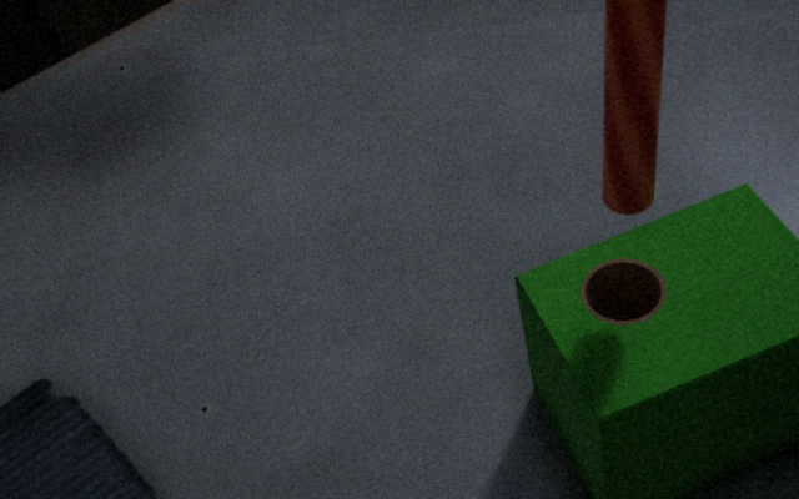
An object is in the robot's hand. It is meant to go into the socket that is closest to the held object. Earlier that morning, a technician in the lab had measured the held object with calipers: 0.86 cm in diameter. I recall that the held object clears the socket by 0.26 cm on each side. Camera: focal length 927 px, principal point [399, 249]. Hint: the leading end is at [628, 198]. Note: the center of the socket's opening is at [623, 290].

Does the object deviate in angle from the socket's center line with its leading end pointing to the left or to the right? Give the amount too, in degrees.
left, 3 deg
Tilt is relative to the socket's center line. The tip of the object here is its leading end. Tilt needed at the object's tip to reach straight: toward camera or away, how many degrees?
Away, 4°
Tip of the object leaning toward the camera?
Yes
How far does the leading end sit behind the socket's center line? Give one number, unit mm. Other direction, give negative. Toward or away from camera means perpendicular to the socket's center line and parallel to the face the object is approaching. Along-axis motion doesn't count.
3.3
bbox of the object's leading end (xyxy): [602, 182, 653, 216]
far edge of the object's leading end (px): [627, 182]
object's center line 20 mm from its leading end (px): [631, 104]
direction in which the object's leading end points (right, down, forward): [0.14, 0.70, 0.70]
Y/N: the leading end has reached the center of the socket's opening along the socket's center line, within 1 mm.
no
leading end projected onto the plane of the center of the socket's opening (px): [629, 277]
